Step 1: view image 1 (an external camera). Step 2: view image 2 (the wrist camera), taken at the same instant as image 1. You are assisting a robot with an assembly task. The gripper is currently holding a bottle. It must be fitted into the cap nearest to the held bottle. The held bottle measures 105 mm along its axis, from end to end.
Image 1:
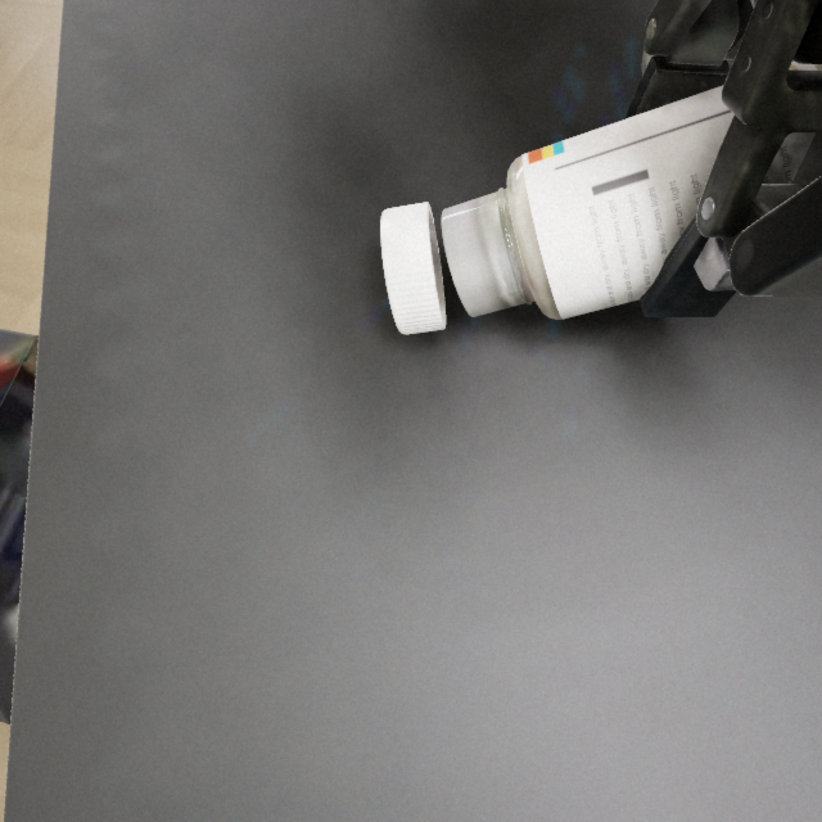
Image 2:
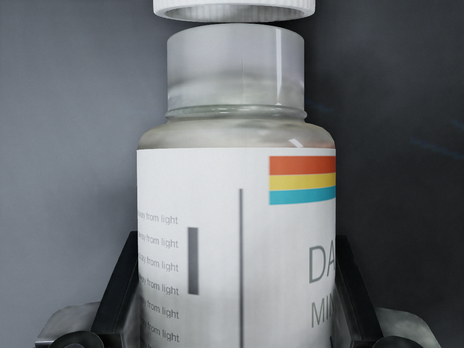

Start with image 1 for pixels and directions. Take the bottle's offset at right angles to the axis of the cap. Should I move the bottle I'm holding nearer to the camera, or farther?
I should move it nearer.
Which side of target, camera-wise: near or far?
Far.
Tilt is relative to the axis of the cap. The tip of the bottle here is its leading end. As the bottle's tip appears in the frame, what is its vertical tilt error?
Tip tilted down
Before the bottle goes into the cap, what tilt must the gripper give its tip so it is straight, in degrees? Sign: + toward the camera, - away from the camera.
+9°
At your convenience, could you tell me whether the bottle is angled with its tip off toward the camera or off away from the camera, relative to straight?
Away
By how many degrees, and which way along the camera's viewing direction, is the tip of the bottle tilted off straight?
9° away from the camera
